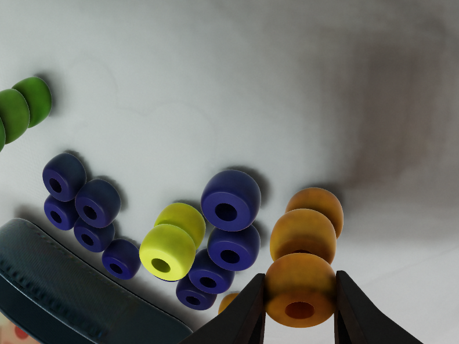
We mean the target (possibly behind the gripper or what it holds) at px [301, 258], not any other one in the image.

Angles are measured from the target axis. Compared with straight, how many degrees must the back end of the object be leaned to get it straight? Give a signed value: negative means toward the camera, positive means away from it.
+3.9°
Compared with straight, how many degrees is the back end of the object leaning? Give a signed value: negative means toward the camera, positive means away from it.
-3.9°
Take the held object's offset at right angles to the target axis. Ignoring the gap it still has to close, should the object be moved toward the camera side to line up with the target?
Yes
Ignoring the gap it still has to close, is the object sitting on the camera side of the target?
No
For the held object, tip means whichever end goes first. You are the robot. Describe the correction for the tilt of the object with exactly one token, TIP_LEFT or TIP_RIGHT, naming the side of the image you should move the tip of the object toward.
TIP_RIGHT
